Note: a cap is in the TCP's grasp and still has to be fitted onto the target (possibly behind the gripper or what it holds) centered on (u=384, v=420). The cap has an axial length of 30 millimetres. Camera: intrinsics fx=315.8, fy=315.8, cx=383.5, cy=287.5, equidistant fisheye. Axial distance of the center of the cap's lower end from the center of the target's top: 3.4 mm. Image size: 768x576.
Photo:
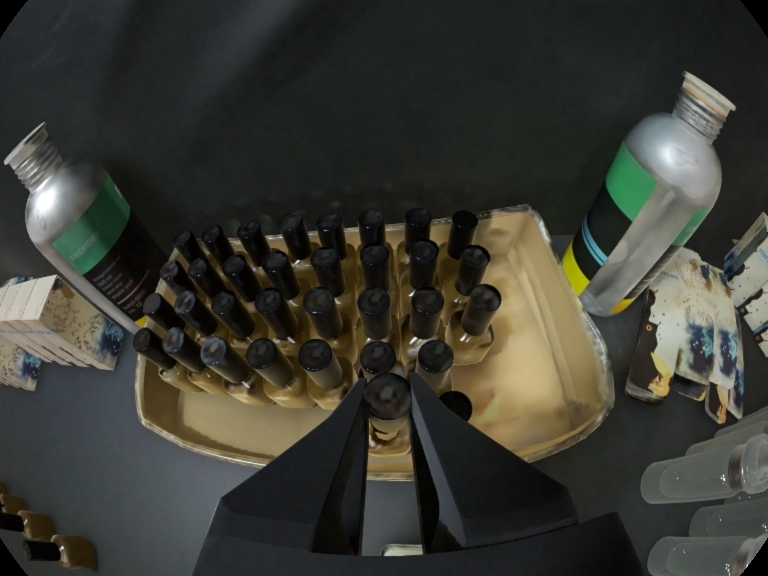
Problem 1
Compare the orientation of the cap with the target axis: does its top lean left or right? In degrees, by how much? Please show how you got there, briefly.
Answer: Leading end at (389, 414)
20 mm back along its center line: (388, 402)
If it were straight, that would be at (387, 403)
The difference has a component of 1.0 px right
At about 2.97 px/mm, that's 1.0 / 2.97 = 0.3 mm
Its top leans asin(0.3 / 20) = 1° that way, so its leading end points left
Answer: right, 1°

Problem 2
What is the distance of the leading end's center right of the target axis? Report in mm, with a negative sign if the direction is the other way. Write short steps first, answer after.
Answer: Leading end at (389, 414), target at (384, 420)
Gap along the axis ≈ 3.4 mm
Pushed straight on, it lands at (389, 415)
Its miss has a component of 5.1 px right
Scale that way ≈ 2.47 px/mm
Offset = 5.1 / 2.47 = 2.1 mm
Answer: 2.1

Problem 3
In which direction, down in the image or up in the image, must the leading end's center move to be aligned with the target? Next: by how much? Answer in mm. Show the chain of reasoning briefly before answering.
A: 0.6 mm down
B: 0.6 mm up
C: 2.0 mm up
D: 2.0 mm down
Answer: Leading end at (389, 414), target at (384, 420)
Gap along the axis ≈ 3.4 mm
Pushed straight on, it lands at (389, 415)
Its miss has a component of 4.8 px up in the image
Scale that way ≈ 2.37 px/mm
Offset = 4.8 / 2.37 = 2.0 mm
Answer: D
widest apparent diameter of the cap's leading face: 40 px
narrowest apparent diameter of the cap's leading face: 38 px
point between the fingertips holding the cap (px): (387, 388)
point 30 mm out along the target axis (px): (380, 405)
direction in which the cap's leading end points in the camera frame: [0.02, 0.56, 0.83]
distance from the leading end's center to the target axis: 2.9 mm
